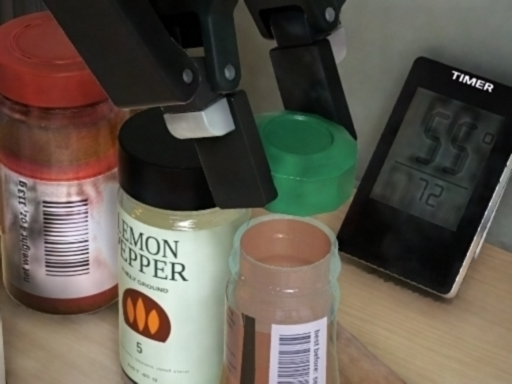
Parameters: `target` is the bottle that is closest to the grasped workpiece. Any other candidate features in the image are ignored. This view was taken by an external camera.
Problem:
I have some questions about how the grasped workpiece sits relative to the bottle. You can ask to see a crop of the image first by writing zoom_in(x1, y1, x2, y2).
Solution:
zoom_in(190, 80, 440, 330)
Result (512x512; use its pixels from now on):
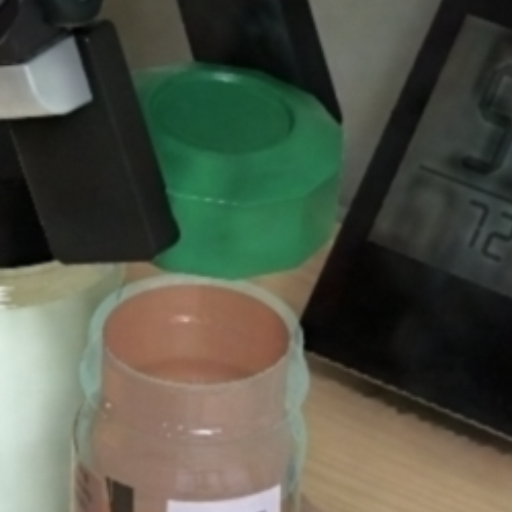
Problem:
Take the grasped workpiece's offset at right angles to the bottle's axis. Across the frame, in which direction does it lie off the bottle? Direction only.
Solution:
right
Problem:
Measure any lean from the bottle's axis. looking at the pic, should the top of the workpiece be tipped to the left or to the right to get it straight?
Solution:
left
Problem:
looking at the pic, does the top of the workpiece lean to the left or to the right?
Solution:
right
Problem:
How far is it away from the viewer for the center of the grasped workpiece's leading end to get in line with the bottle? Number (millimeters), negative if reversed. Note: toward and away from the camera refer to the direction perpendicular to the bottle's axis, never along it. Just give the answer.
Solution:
2
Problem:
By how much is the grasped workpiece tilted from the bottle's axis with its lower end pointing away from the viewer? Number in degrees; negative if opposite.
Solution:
2.3
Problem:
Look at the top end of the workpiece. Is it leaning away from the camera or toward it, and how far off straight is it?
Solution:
Toward the camera, 2.3 degrees
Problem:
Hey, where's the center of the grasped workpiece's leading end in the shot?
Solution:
(207, 204)
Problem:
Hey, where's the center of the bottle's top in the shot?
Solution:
(196, 329)
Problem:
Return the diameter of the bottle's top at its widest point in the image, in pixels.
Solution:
213
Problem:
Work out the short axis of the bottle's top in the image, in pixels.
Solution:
118
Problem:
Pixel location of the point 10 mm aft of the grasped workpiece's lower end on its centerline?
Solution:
(215, 152)
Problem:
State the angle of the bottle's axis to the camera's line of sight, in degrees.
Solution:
56.4
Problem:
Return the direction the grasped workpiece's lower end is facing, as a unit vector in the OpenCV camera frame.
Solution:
[-0.11, 0.82, 0.56]
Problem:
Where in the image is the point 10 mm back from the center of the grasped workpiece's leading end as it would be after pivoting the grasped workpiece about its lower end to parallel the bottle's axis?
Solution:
(210, 150)
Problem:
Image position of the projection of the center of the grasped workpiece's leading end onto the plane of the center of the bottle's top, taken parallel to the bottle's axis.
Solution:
(201, 337)
